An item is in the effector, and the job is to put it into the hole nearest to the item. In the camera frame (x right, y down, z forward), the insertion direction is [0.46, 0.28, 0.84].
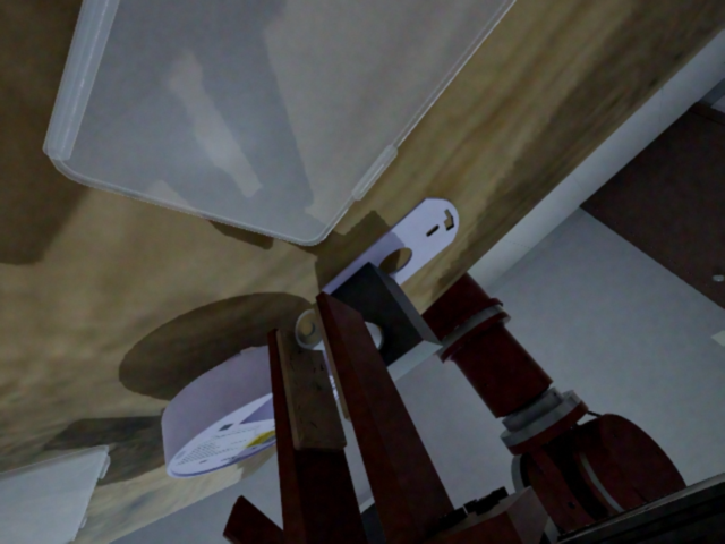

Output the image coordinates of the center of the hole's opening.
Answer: [375, 344]

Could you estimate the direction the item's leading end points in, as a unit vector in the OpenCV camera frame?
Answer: [0.48, 0.26, 0.84]

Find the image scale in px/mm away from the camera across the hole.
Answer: 1.8

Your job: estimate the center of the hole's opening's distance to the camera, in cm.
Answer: 15.1 cm

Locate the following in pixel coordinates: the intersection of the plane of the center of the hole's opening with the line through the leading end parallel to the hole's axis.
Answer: [375, 339]

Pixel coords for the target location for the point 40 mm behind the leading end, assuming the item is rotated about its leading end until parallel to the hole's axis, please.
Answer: [326, 328]

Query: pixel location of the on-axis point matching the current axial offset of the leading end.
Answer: [371, 344]

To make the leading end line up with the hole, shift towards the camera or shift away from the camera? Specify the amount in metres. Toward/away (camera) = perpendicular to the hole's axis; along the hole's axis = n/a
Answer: 0.000 m

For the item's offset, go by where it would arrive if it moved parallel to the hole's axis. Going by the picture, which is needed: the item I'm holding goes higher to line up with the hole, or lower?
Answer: lower

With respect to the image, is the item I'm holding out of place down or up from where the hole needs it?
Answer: up

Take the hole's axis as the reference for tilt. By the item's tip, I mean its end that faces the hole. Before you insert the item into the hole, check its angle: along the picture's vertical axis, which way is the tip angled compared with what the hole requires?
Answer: Up

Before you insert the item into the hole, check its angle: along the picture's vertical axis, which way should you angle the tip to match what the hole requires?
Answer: Down

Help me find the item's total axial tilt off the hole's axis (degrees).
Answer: 2.2°
